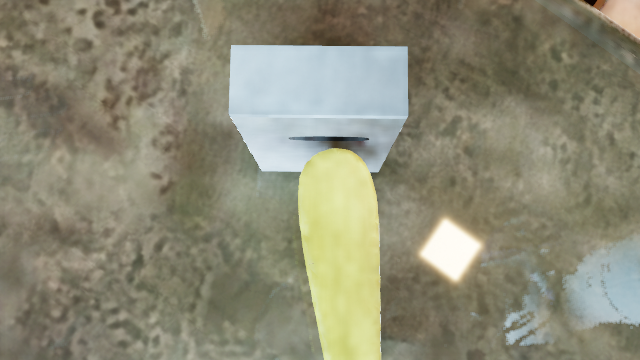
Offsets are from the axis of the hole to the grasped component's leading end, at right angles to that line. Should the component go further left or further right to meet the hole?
left

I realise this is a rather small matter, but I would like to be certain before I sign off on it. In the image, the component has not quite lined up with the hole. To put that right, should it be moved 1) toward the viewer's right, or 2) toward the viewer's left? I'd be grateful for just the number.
2

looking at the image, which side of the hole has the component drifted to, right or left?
right

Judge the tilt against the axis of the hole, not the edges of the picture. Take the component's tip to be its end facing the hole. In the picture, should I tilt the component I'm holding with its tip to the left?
No
